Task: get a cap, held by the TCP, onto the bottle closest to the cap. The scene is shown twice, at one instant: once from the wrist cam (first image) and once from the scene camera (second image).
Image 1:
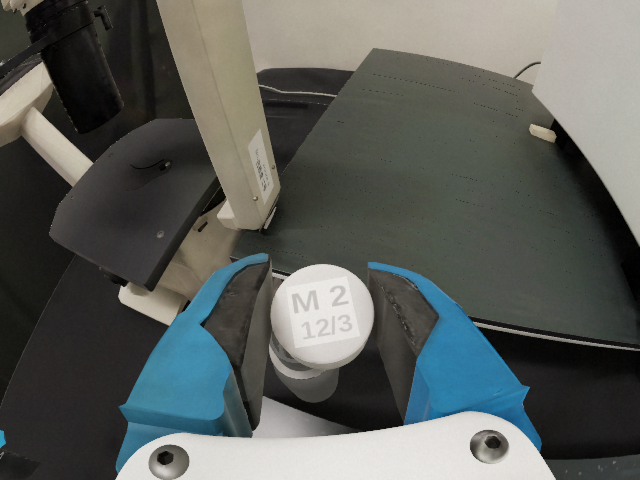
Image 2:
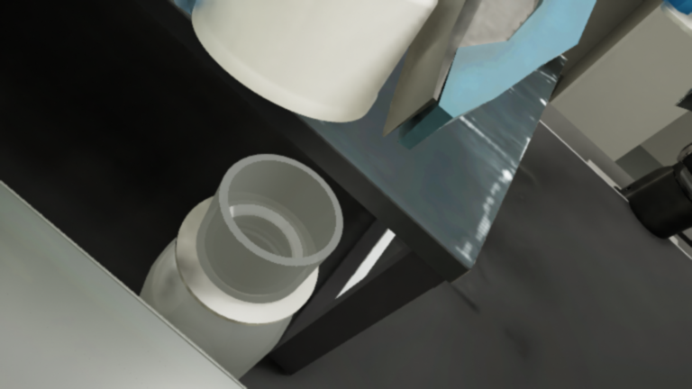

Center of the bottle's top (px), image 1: x=297, y=334
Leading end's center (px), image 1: x=324, y=325
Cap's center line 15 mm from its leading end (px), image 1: x=323, y=318
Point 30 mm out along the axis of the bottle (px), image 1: x=291, y=315
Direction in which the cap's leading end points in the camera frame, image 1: [0.05, 0.46, 0.88]
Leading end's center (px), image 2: x=289, y=55
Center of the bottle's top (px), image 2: x=284, y=206
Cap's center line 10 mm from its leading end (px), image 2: x=310, y=14
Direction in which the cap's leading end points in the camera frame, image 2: [-0.50, 0.65, 0.57]
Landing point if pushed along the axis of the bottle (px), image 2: x=237, y=158
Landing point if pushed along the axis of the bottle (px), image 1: x=326, y=346
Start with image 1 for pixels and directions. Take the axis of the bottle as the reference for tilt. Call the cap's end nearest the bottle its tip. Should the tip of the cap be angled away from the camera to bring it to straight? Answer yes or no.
no
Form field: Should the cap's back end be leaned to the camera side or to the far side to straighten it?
The back end should be leaned 9° to the far side.
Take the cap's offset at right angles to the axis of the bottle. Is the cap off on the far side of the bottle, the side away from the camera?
No
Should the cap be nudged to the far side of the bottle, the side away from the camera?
Yes
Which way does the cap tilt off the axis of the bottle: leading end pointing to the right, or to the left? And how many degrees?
3 degrees right
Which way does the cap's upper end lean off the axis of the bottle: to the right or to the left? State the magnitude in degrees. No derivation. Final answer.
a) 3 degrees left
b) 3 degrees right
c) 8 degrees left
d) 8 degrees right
a
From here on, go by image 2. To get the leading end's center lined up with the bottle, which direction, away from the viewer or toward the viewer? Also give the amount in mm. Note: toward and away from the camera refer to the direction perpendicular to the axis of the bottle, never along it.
6 mm toward
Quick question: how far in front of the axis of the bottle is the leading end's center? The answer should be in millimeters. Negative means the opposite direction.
-6
